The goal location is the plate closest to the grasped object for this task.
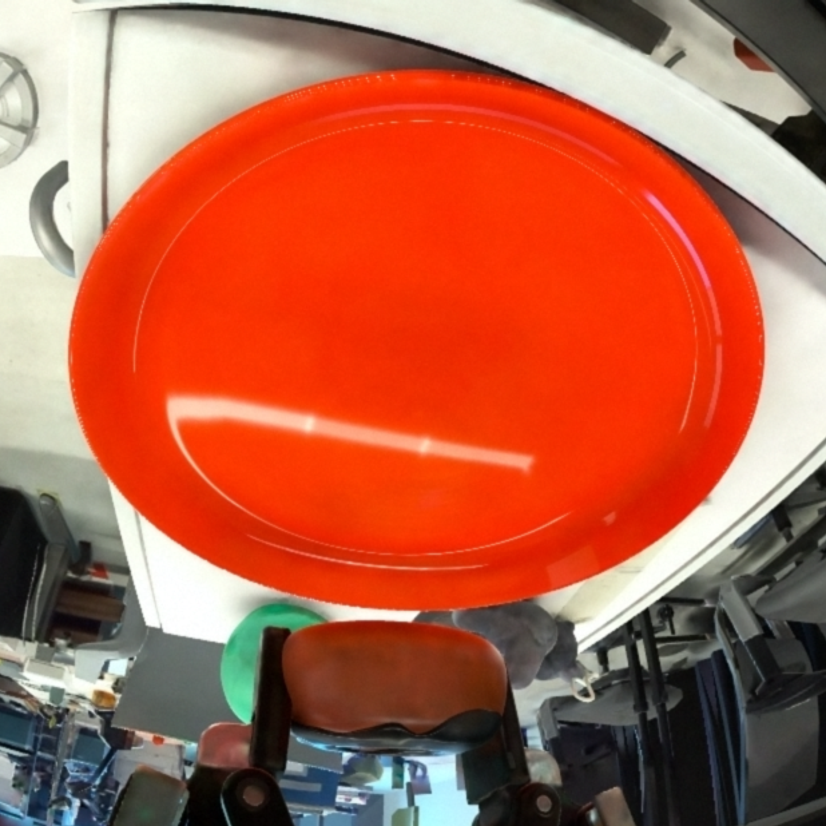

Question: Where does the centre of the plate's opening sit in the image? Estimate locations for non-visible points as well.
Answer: (421, 457)
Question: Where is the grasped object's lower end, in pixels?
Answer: (390, 646)
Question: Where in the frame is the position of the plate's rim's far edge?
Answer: (417, 609)
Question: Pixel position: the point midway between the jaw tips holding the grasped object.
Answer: (381, 651)
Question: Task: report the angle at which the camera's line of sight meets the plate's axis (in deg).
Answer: 48
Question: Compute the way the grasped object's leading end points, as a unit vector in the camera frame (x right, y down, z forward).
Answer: [0.08, -0.88, 0.47]
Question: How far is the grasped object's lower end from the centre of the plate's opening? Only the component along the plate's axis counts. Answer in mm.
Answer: 39.3 mm
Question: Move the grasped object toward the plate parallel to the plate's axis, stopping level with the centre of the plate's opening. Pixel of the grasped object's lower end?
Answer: (391, 525)
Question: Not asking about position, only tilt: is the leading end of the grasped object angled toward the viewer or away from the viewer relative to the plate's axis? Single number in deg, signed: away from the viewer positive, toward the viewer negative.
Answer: -8
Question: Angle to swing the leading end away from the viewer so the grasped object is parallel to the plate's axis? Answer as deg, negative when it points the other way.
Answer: 8
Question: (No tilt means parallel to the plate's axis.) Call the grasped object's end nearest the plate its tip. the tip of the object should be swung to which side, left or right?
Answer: left
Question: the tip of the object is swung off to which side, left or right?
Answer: right
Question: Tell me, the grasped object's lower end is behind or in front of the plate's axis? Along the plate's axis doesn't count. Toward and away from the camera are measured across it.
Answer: behind
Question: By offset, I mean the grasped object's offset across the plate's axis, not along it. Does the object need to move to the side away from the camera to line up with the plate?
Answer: No
